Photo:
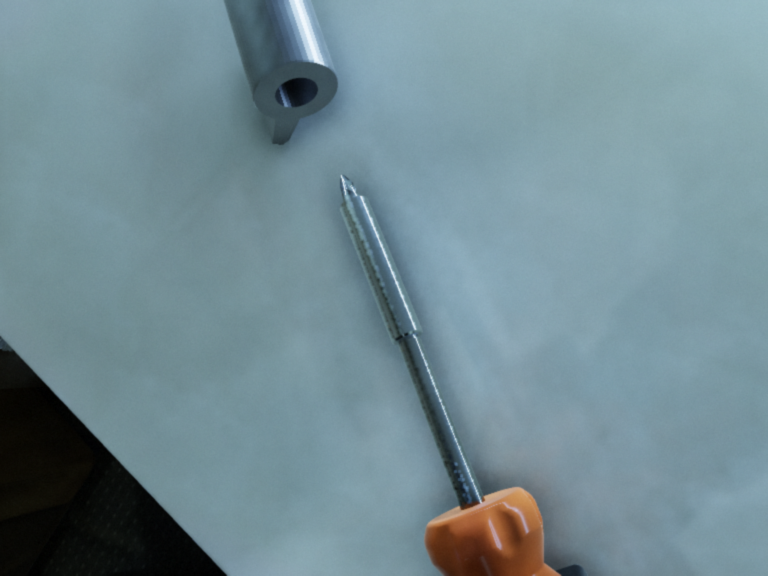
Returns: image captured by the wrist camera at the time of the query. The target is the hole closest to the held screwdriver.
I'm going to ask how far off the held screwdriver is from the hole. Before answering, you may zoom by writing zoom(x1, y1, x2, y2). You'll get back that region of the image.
zoom(180, 30, 430, 280)
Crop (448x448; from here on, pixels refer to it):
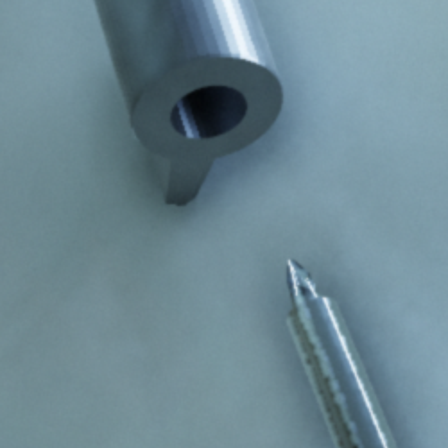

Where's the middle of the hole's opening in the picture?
(209, 113)

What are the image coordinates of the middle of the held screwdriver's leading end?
(290, 260)

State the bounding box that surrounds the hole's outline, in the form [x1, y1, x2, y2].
[170, 85, 247, 138]

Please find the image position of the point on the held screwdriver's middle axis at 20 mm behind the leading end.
(327, 354)

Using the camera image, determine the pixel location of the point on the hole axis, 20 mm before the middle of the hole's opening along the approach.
(239, 208)

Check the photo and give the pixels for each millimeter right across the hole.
5.6

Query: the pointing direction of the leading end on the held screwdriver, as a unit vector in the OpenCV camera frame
[-0.34, -0.87, 0.34]

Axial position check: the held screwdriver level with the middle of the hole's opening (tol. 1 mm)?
no

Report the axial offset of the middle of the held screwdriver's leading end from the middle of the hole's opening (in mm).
28.7

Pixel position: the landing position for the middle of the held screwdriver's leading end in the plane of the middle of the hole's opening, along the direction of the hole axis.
(246, 126)

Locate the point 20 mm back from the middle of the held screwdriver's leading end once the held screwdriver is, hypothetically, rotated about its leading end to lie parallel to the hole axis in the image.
(323, 361)

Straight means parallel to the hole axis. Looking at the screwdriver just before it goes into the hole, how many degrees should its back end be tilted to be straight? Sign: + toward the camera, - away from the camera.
-7°

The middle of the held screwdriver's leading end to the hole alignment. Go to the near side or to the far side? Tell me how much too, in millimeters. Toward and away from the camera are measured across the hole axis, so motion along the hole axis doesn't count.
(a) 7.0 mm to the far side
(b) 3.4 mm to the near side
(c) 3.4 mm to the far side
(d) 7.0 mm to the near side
d

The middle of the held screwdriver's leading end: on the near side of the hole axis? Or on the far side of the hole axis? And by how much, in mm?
7.0 mm to the far side

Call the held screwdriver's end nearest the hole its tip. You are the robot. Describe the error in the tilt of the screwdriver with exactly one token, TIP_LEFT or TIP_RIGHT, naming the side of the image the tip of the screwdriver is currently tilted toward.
TIP_LEFT

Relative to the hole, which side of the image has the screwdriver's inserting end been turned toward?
Left

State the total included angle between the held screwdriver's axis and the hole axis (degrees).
7
